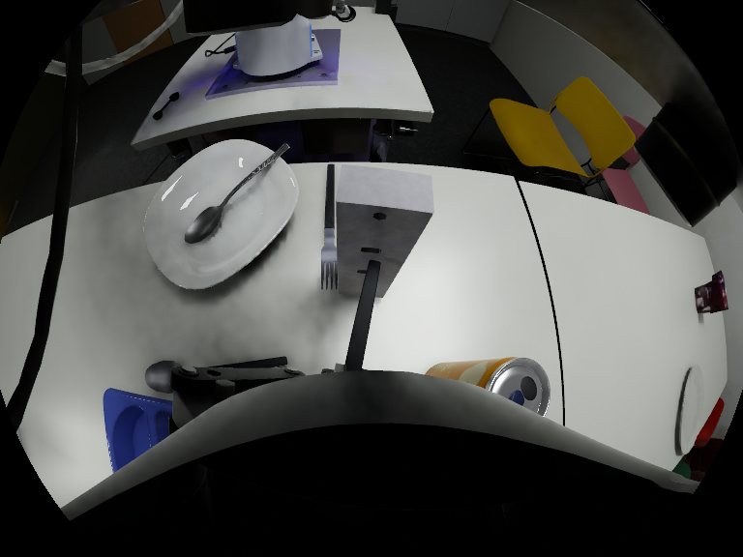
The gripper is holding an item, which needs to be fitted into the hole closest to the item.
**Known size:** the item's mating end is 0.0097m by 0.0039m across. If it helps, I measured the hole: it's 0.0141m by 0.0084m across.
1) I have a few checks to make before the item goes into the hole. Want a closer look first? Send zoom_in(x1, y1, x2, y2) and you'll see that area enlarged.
zoom_in(310, 200, 410, 300)
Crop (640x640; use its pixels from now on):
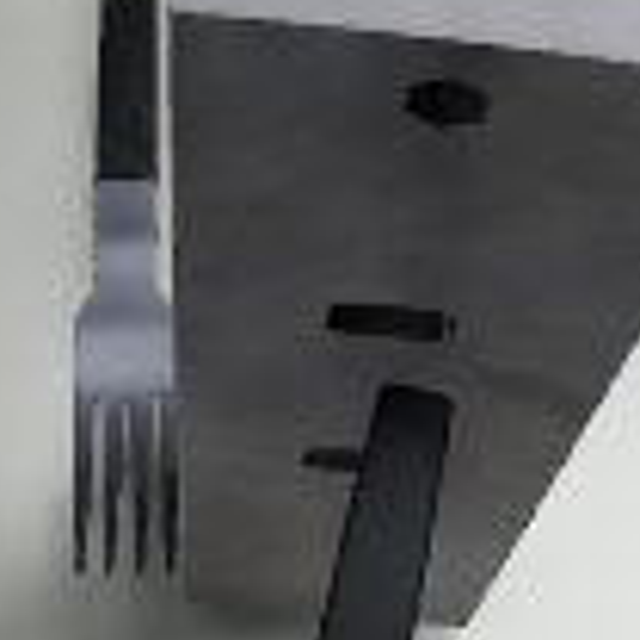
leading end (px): x=418, y=389
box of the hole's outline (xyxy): [325, 303, 458, 342]
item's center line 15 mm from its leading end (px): x=391, y=512
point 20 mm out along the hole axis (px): x=380, y=495
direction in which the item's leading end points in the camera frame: [0.19, -0.90, 0.39]
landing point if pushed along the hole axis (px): x=420, y=344
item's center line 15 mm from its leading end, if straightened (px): x=410, y=518

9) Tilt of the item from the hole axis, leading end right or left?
right

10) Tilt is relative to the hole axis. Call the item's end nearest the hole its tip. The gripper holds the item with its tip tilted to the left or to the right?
The tip is tilted to the right.

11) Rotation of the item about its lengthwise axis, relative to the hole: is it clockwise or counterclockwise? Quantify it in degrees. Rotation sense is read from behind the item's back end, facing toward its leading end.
Hard to tell from this view: somewhere between 24° clockwise and 10° counterclockwise. I'd look again from closer, or from another side.

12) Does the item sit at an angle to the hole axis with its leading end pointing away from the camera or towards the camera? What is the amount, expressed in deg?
4° away

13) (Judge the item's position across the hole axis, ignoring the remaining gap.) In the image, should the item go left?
Yes

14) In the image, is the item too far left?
No

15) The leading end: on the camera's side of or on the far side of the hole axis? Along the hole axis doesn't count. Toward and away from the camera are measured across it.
far side

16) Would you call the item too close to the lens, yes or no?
No
